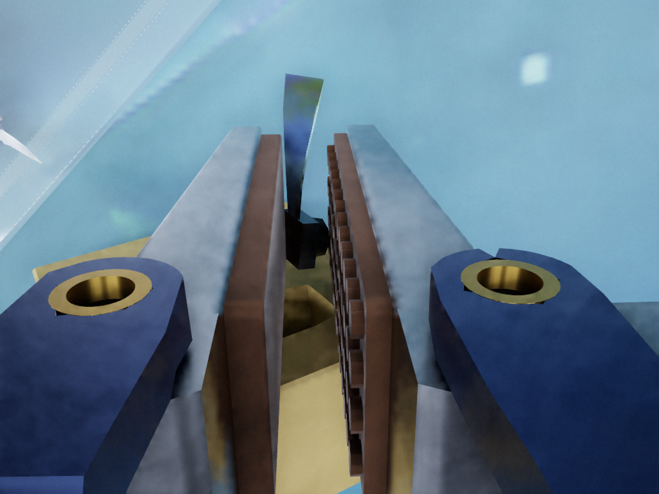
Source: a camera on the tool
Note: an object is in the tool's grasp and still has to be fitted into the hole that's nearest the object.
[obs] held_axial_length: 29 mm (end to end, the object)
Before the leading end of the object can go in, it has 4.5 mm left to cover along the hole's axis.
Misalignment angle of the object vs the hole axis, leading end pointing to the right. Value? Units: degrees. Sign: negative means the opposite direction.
-11
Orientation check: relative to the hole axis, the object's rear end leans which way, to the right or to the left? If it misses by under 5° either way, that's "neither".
right
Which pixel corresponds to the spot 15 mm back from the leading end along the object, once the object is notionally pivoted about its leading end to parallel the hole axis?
(292, 171)
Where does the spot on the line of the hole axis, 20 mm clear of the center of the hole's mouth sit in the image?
(273, 185)
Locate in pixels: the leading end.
(303, 260)
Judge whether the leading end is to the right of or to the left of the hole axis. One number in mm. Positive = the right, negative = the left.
3.0
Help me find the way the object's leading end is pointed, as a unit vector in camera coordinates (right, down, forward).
[-0.09, 0.93, 0.36]
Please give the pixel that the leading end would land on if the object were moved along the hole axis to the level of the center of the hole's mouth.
(306, 284)
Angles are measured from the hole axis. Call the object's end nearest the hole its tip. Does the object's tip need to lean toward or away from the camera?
It needs to lean away from the camera.
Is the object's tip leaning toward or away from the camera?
It's leaning toward the camera.
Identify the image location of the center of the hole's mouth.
(290, 309)
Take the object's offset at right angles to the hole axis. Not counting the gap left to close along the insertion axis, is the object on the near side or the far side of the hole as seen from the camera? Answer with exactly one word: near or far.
far
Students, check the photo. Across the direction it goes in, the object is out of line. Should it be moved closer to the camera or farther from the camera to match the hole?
Closer
